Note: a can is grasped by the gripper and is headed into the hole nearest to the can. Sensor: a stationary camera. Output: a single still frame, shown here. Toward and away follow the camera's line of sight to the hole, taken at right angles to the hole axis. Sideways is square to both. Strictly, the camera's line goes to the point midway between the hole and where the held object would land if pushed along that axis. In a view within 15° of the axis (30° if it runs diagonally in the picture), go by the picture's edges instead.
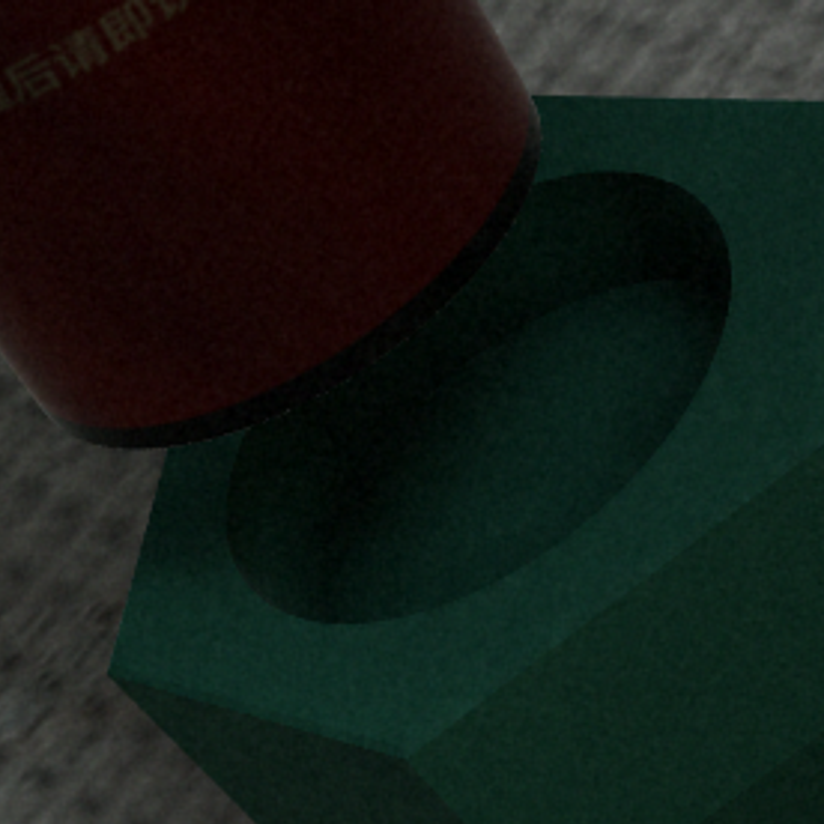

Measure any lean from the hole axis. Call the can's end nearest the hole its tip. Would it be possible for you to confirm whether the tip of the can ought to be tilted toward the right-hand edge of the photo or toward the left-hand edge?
It ought to be tilted toward the right-hand edge.
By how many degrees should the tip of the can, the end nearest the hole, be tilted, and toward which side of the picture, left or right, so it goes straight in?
6.2° to the right
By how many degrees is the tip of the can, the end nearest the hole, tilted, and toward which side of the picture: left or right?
6.2° to the left
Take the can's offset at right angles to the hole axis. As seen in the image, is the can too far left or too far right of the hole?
Too far left
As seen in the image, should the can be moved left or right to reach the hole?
Right
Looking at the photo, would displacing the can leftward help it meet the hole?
No
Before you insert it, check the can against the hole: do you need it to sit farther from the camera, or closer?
Closer
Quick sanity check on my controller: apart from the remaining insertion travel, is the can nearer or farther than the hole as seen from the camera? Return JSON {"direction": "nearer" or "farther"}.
{"direction": "farther"}
